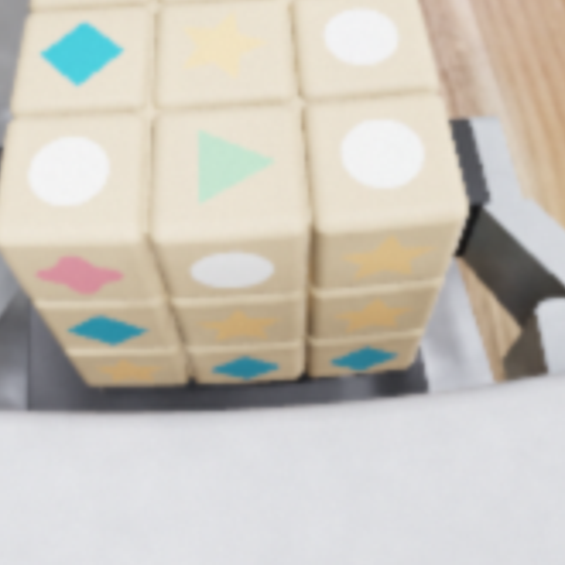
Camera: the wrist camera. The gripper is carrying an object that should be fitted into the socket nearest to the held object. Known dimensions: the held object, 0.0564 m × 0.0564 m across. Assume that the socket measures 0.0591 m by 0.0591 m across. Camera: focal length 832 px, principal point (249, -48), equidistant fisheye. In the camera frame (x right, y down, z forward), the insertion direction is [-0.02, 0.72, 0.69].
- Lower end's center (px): (241, 242)
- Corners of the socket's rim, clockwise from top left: (97, 164), (334, 149), (376, 373), (98, 395)
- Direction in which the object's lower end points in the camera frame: [0.04, 0.74, 0.68]
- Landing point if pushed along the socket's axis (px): (238, 310)
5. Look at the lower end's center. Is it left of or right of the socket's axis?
Right
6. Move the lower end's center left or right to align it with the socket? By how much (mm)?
Left, 3 mm
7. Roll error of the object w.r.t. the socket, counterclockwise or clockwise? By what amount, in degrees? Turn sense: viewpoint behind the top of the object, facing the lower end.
Clockwise, 3°
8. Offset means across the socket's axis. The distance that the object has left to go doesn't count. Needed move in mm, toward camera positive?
-11 mm
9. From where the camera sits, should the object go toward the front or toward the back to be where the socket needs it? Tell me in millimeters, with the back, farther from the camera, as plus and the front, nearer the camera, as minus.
+11 mm
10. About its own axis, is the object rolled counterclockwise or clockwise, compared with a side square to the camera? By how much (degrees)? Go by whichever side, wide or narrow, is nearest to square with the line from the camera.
Clockwise, 3°
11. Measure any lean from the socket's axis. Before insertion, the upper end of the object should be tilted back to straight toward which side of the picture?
Right
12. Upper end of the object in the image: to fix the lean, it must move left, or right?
right
